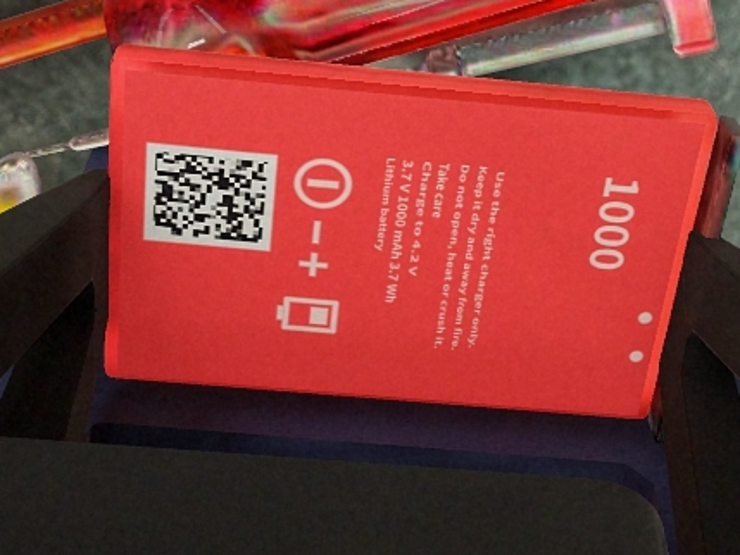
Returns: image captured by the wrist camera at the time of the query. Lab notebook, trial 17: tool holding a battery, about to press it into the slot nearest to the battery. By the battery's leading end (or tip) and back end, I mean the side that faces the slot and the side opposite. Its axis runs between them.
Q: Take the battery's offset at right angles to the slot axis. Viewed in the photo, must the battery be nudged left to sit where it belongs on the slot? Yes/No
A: Yes
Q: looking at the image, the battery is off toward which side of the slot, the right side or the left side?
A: the right side
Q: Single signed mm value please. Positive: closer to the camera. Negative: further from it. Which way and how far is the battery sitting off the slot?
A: -4.1
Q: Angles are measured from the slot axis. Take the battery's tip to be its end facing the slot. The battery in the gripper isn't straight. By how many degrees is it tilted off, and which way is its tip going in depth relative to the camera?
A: 6°, tip toward the camera
